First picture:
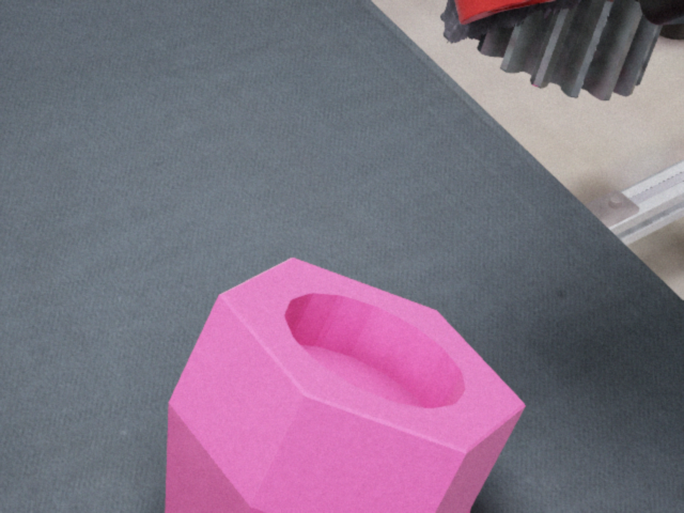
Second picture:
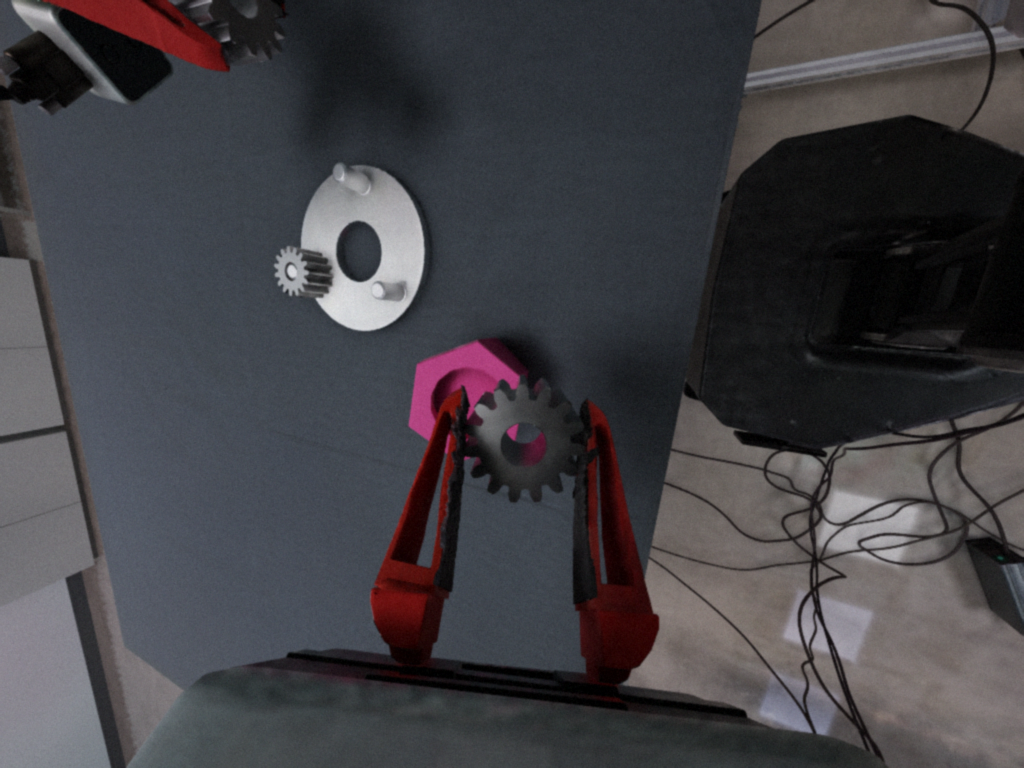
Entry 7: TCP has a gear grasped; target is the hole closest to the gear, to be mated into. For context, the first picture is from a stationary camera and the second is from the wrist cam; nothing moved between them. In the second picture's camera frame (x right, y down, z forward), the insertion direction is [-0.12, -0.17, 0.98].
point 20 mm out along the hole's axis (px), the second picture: (467, 411)
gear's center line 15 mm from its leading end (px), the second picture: (523, 436)
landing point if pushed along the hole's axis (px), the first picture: (416, 324)
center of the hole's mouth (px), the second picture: (468, 403)
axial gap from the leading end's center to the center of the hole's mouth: 77 mm
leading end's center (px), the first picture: (553, 55)

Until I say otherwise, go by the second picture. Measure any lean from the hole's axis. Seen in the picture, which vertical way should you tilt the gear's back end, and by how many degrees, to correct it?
Down, 1.9°

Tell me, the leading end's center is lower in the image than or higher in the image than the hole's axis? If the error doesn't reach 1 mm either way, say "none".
higher

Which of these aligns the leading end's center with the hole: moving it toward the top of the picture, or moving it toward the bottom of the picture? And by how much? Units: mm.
8 mm down
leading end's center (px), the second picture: (523, 425)
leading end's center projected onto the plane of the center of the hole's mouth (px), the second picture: (505, 390)
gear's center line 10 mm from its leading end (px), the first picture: (567, 18)
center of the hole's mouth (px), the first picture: (375, 349)

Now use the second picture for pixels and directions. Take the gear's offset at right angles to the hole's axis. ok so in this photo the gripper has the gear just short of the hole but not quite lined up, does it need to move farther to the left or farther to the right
farther to the left

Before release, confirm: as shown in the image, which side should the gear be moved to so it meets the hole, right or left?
Left

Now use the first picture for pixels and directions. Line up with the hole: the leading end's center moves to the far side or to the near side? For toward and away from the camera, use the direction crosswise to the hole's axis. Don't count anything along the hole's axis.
near side
